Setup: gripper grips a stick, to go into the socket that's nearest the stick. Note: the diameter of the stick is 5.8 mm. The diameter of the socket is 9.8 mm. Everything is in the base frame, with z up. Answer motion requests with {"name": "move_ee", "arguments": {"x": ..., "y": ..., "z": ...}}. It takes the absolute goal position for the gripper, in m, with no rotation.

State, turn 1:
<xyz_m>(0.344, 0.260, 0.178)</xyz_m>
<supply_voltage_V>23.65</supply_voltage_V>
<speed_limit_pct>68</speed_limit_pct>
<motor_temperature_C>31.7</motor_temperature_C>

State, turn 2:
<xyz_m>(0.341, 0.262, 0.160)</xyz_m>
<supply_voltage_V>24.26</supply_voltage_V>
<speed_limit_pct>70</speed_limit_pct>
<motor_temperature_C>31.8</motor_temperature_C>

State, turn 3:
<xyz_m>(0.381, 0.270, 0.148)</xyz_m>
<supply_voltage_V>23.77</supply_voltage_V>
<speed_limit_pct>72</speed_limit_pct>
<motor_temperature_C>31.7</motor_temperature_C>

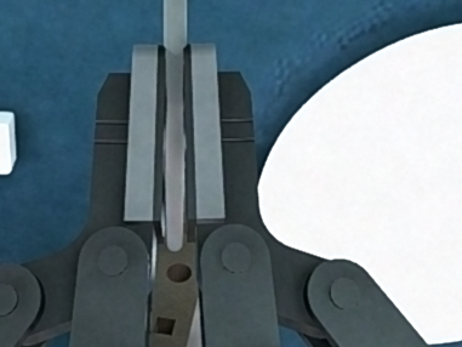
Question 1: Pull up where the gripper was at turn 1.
(0.344, 0.260, 0.178)
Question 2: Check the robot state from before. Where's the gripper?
(0.381, 0.270, 0.148)
